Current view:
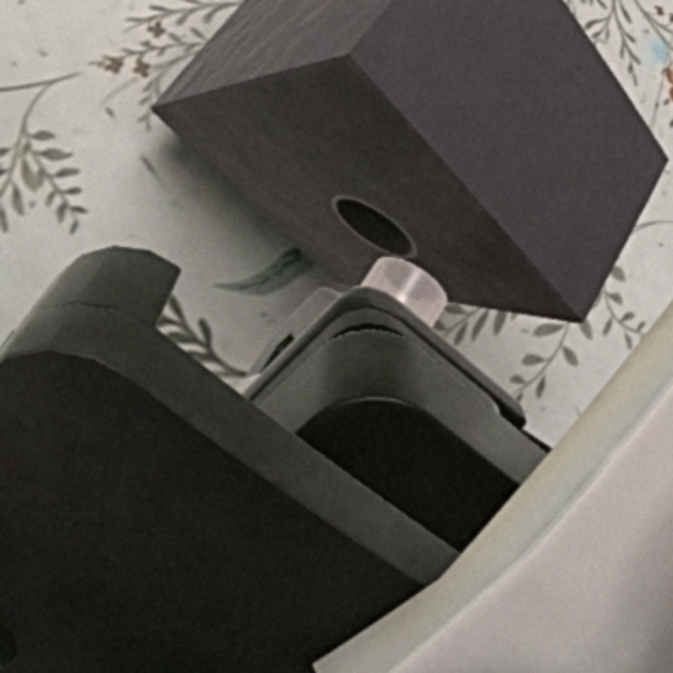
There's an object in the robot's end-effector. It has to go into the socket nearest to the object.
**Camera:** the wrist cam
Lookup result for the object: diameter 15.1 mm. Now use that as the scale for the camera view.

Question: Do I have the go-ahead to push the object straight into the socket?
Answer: Not yet. Tilt the object's rear end 6° further from the camera, pivoting on its leading end. Move the object 11.4 mm to the left and 5.2 mm nearer to the camera. Then push it straight in.

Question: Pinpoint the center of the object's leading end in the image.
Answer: (411,282)

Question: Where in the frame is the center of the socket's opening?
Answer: (373,227)

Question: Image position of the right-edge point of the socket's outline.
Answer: (411,252)

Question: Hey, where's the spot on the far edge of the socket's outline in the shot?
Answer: (367,240)

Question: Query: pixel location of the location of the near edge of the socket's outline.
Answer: (381,213)

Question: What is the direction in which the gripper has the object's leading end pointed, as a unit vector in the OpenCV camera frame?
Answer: [0.49, -0.76, 0.43]

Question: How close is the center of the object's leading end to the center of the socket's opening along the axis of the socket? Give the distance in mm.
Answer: 3.0 mm

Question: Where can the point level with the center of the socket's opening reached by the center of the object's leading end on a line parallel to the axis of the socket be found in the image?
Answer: (420,269)
